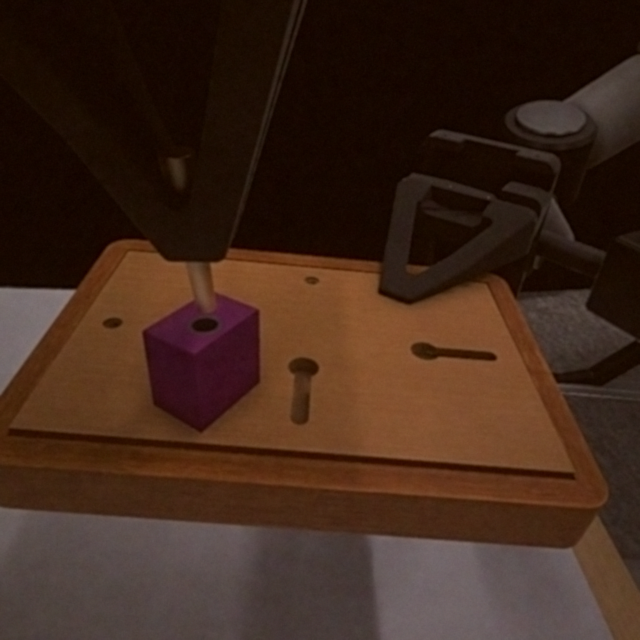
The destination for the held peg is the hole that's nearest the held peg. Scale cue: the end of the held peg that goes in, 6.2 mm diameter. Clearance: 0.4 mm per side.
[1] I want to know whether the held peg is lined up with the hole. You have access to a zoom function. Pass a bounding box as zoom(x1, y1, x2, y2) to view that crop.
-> zoom(180, 230, 280, 330)
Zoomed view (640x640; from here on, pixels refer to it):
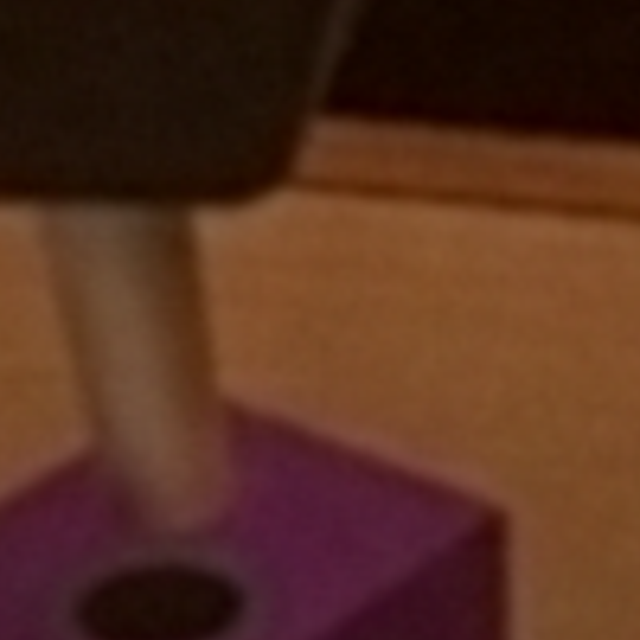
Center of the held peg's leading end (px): [170, 495]
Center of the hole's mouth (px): [159, 608]
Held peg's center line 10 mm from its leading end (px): [128, 285]
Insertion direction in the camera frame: [-0.05, 0.84, 0.54]
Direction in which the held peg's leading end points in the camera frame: [0.03, 0.80, 0.60]
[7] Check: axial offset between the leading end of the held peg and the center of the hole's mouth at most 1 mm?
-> No
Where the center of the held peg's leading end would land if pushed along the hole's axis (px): [178, 607]
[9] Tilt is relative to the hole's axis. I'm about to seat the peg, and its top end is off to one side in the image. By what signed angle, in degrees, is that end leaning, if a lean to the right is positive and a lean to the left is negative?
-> -6°
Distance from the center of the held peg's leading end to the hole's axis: 0.8 mm
